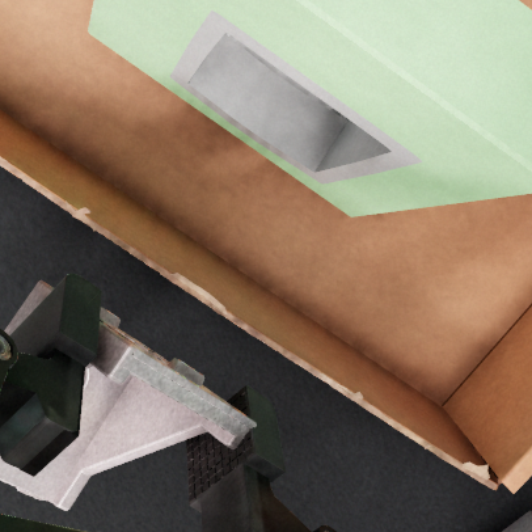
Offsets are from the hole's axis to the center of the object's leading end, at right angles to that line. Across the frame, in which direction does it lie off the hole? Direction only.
right
